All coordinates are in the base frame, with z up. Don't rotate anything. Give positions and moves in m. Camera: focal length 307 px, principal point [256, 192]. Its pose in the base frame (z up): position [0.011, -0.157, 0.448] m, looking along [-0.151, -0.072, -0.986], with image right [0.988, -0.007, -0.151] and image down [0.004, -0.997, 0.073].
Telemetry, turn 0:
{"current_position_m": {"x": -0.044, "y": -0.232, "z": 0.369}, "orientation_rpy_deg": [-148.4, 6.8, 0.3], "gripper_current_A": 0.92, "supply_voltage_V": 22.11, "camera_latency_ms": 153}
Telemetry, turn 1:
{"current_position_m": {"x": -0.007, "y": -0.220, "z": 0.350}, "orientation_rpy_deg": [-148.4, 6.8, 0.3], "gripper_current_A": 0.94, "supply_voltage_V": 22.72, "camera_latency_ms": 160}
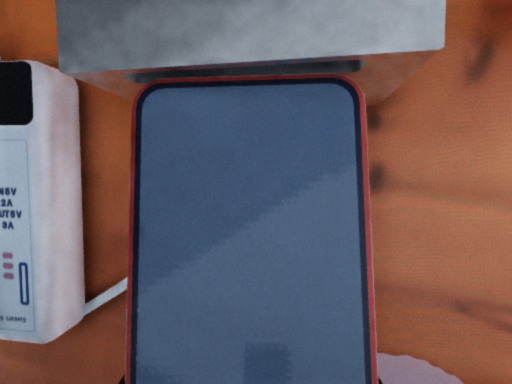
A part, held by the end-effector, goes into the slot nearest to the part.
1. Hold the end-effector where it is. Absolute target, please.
{"x": -0.007, "y": -0.220, "z": 0.350}
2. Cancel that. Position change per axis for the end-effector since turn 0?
{"x": 0.037, "y": 0.012, "z": -0.019}
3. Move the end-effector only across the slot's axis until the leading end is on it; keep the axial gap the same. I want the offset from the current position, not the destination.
{"x": -0.002, "y": 0.000, "z": 0.005}
